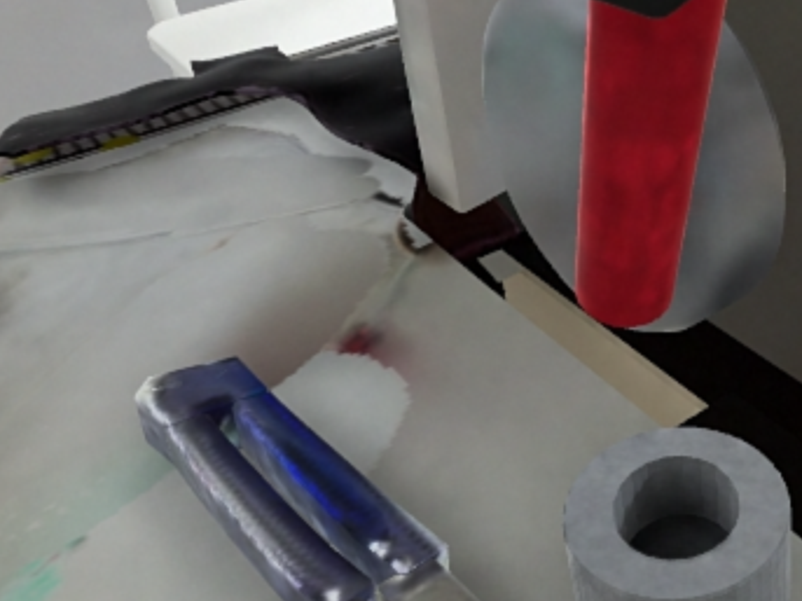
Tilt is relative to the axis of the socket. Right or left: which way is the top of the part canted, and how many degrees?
Right, 9 degrees
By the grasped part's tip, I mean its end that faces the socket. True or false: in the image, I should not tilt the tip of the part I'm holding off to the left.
True
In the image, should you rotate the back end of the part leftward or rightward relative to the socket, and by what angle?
Leftward, 9°
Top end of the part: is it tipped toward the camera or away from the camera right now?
toward
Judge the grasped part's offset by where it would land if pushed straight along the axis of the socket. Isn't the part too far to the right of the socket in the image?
No
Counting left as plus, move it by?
-3.9 mm
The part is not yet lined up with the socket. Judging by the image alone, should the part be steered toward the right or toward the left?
Toward the right
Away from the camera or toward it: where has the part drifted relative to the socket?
Away from it
